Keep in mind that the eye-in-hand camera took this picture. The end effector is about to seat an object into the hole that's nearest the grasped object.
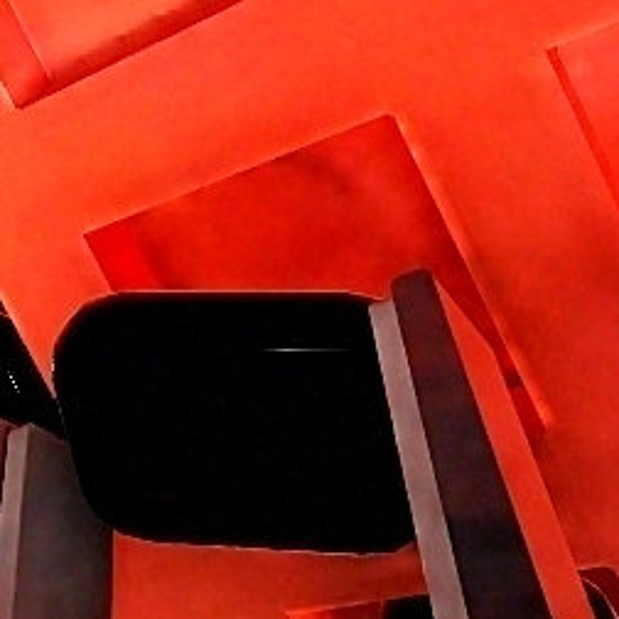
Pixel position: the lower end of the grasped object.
(249, 393)
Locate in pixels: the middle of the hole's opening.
(300, 327)
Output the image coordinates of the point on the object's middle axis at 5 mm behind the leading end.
(244, 426)
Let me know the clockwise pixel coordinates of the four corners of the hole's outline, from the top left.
(80, 234), (392, 109), (549, 433), (224, 505)
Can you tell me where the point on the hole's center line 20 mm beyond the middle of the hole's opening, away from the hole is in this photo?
(264, 412)
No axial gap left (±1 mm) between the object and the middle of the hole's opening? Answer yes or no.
No
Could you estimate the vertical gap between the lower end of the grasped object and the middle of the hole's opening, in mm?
20.6 mm
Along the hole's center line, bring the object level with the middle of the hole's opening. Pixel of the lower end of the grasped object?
(288, 308)
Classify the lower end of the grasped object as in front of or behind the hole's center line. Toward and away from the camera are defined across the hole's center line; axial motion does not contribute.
In front
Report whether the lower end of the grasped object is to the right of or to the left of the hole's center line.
Left
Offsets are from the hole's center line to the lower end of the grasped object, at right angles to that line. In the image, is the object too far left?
Yes
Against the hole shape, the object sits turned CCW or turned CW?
CW
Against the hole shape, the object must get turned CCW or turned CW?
CCW
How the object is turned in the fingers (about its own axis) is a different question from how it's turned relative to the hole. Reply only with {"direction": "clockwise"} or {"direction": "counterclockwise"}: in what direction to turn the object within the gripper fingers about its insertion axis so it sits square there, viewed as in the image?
{"direction": "counterclockwise"}
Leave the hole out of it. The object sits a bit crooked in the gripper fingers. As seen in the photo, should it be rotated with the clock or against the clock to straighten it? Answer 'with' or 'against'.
against
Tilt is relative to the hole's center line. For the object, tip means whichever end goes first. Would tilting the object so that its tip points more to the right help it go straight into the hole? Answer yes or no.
yes
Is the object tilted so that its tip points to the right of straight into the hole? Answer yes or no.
no
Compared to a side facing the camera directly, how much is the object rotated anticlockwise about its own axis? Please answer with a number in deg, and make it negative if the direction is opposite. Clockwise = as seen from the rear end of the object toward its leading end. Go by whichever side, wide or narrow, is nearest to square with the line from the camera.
12
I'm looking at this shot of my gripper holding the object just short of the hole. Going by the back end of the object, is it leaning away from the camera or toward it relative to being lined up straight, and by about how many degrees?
Away from the camera, 7°
